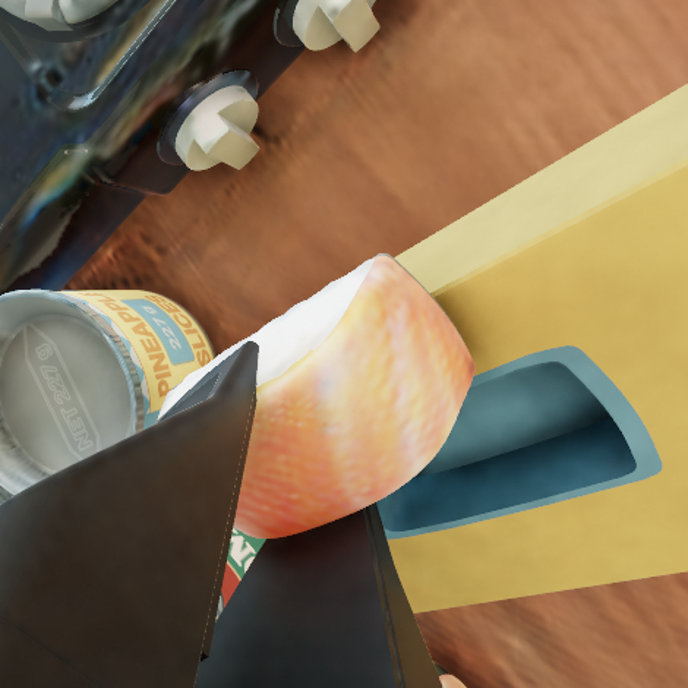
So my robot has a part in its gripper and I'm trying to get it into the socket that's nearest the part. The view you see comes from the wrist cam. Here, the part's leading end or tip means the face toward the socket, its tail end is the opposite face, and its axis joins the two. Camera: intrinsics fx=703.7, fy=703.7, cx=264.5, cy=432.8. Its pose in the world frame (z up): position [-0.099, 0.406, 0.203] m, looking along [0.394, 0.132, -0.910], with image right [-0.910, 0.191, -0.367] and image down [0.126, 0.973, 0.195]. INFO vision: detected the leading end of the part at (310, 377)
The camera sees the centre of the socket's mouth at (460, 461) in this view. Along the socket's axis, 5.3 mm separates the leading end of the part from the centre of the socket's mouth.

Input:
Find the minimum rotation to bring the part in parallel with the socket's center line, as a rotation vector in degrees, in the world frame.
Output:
[-2, 6, -3]

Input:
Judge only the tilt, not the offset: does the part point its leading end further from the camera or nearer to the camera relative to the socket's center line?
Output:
Further

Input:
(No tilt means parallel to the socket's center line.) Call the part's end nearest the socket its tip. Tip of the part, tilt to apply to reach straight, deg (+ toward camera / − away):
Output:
5°

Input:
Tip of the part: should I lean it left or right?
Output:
Right.

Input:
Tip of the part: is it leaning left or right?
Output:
Left.

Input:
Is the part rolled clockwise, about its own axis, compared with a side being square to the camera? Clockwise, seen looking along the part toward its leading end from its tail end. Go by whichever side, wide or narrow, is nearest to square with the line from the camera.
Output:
Yes

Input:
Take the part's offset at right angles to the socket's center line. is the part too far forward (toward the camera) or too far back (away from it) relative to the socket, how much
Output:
too far forward, 14 mm

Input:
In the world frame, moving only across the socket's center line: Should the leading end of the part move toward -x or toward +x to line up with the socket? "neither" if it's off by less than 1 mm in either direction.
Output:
-x

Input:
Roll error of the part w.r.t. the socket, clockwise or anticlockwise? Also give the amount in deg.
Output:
0°

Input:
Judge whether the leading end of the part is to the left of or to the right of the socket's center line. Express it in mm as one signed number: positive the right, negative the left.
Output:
-33

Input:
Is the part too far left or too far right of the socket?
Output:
left

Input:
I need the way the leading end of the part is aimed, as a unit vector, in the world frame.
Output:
[-0.03, -0.49, -0.87]

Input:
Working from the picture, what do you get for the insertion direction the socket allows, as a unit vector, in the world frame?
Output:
[-0.15, -0.51, -0.84]

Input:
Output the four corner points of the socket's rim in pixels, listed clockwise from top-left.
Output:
(306, 452), (563, 350), (651, 471), (389, 537)

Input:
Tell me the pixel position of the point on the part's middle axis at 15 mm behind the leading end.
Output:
(292, 428)

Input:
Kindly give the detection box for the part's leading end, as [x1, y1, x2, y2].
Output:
[164, 240, 486, 476]

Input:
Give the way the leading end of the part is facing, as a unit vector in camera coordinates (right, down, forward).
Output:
[0.26, -0.65, 0.72]

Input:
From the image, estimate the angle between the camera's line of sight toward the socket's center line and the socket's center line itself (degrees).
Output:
47

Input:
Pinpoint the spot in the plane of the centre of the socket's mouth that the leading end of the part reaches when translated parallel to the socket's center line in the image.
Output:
(318, 360)

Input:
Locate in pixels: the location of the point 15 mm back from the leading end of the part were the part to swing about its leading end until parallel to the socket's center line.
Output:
(284, 431)

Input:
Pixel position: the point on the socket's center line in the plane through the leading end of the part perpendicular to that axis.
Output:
(455, 480)
